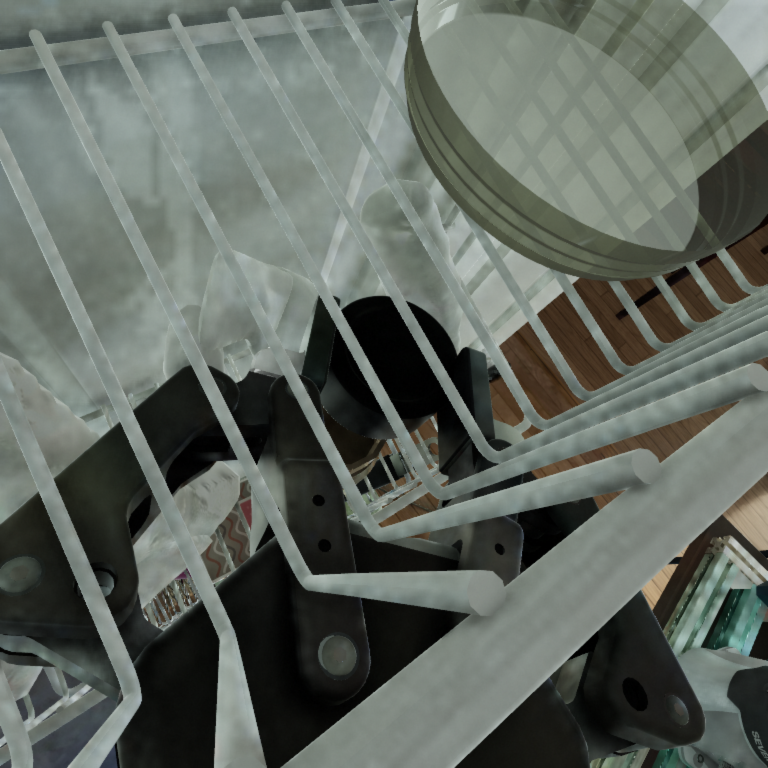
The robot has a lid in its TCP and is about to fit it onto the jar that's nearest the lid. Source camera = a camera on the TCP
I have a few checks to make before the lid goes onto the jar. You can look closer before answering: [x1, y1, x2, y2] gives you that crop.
[220, 290, 450, 520]
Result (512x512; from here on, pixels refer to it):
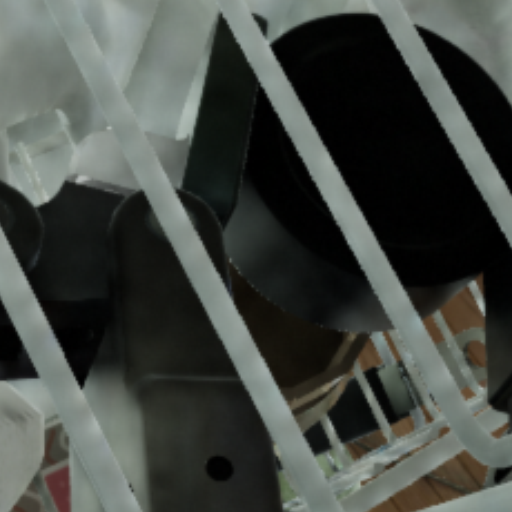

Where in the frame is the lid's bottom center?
[346, 198]

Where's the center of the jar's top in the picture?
[266, 283]

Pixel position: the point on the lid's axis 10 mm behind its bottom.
[369, 167]

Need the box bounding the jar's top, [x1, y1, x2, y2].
[148, 174, 379, 399]

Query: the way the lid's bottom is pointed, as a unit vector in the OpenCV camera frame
[-0.35, 0.44, 0.82]

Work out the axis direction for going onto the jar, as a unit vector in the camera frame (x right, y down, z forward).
[-0.27, 0.35, 0.90]

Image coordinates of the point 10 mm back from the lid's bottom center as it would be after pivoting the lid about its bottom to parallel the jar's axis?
[364, 173]

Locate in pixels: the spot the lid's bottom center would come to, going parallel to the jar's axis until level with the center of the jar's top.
[318, 238]

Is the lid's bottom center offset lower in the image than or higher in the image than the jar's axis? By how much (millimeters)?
8.7 mm higher

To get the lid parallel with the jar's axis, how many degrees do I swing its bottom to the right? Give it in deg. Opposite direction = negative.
5

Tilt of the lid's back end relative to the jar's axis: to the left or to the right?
right

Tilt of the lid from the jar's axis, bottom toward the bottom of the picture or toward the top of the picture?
down
